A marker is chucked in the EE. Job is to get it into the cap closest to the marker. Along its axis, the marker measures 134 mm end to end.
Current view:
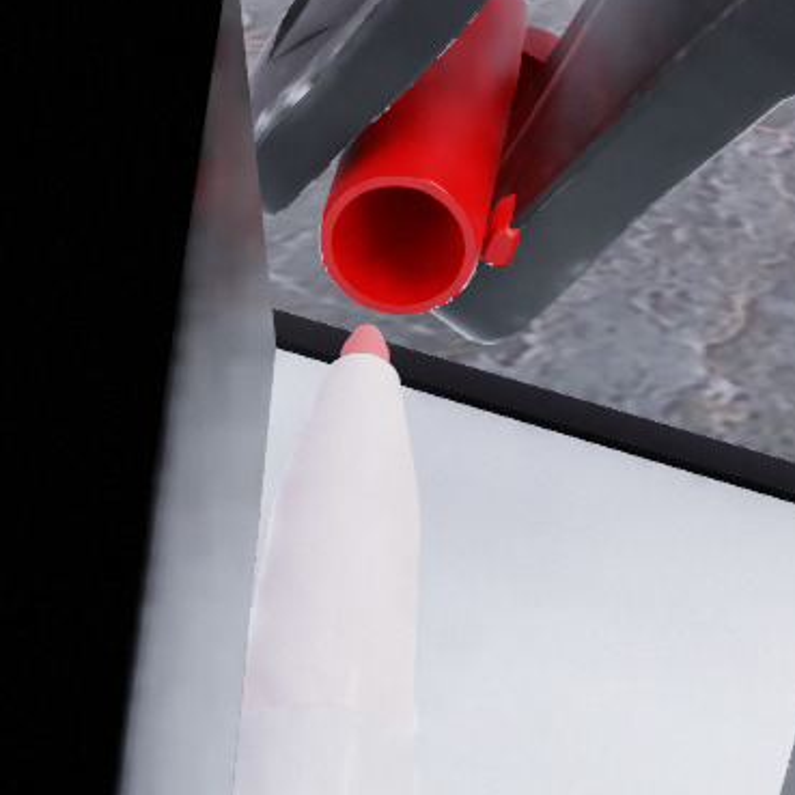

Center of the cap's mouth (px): (397, 246)
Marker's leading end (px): (368, 331)
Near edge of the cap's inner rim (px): (413, 187)
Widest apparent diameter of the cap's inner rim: 136 px
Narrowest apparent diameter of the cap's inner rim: 119 px
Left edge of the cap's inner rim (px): (332, 229)
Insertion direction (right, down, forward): [0.18, -0.54, 0.83]
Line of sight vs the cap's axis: 29°
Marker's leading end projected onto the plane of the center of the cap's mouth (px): (397, 222)
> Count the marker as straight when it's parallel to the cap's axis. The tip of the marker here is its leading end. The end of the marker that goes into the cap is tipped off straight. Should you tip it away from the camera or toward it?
away
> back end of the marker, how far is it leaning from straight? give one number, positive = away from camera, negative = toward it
+10°
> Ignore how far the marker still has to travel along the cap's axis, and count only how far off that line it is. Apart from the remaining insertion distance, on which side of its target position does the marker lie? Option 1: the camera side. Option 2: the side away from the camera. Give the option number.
1
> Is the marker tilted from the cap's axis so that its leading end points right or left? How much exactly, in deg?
Left, 5°
